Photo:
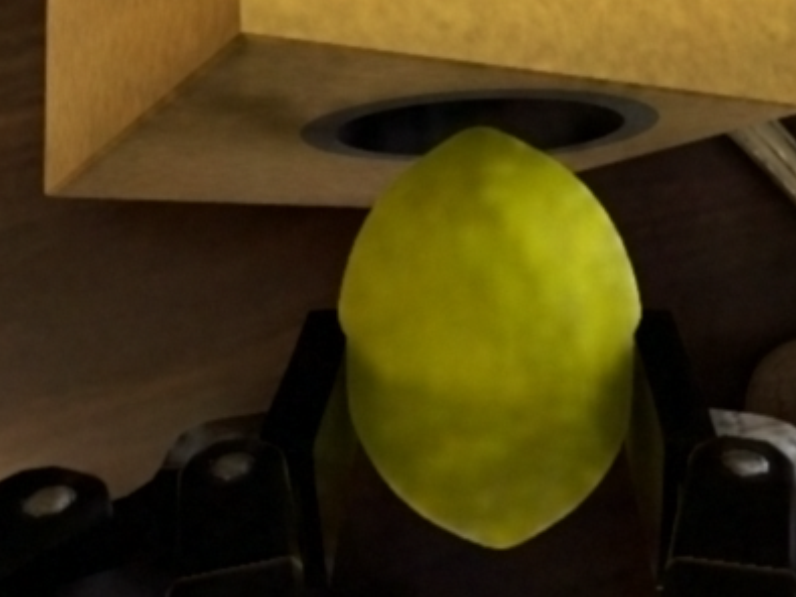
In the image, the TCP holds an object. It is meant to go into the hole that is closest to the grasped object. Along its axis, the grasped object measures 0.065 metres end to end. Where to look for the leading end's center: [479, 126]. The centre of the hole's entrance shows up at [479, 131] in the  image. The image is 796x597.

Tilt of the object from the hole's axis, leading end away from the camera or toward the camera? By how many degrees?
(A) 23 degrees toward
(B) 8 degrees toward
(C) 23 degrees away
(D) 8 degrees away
B
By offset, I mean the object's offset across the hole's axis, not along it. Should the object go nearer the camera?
No
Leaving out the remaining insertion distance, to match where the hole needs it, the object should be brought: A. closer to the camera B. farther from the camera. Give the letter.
B
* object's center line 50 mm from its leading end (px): [493, 450]
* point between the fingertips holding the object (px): [490, 362]
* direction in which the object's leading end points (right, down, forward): [-0.05, -1.00, 0.00]
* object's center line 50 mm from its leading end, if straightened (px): [494, 459]
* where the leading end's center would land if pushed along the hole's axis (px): [478, 111]
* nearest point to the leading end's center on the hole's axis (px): [480, 145]
